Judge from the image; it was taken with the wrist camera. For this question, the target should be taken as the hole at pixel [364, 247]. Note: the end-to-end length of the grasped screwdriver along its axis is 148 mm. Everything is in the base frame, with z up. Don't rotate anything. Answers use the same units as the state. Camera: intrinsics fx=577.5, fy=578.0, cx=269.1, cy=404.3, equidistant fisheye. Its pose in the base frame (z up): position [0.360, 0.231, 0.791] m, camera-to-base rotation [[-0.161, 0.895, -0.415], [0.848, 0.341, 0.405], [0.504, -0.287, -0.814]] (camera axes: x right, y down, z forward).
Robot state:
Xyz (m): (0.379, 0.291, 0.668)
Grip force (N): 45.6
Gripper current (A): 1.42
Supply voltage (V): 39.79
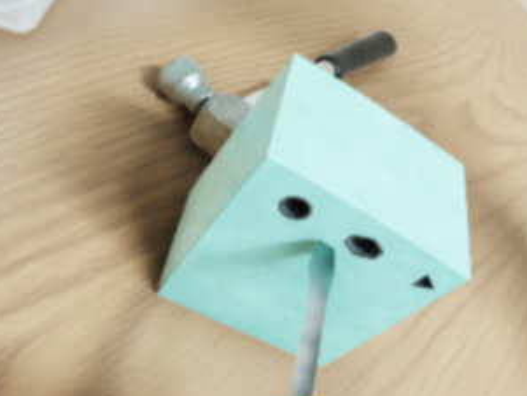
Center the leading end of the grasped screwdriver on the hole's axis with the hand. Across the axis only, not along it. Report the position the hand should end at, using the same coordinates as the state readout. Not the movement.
(0.379, 0.300, 0.673)
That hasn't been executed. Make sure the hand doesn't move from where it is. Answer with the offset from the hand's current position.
(0.000, 0.000, 0.000)
